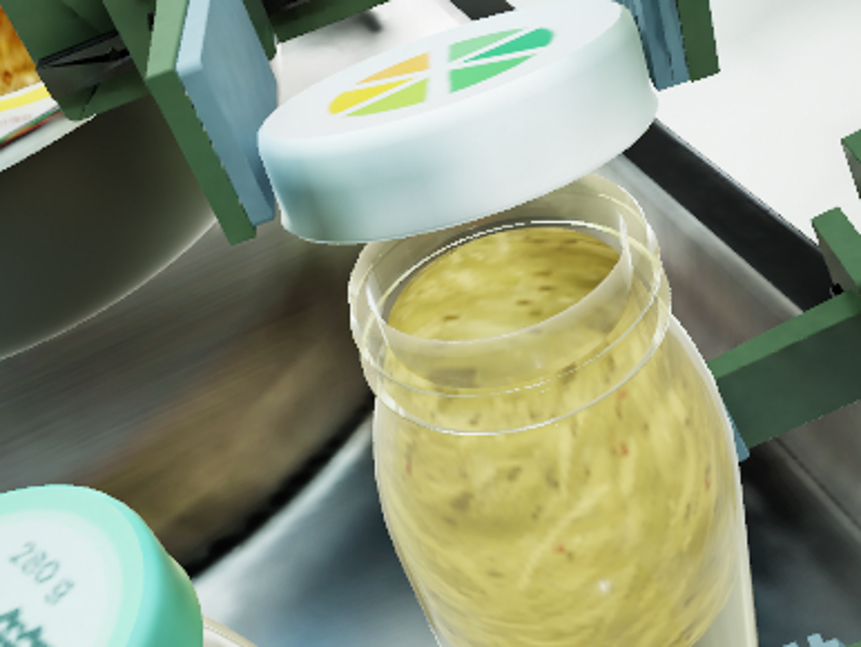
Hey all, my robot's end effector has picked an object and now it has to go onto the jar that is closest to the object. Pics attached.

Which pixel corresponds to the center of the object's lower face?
[464, 159]
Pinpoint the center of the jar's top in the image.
[489, 249]
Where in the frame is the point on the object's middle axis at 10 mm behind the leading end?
[443, 87]
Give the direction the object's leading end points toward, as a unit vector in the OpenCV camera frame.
[0.31, 0.83, 0.46]
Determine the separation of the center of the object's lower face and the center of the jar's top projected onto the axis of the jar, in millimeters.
15.7
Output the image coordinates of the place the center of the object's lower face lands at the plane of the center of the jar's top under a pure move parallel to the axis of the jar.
[490, 252]
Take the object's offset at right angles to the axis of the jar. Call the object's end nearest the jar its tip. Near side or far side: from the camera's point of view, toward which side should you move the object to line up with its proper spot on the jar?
Far side
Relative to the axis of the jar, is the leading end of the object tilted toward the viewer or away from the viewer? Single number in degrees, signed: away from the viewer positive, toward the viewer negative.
-14
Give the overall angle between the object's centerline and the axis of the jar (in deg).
14
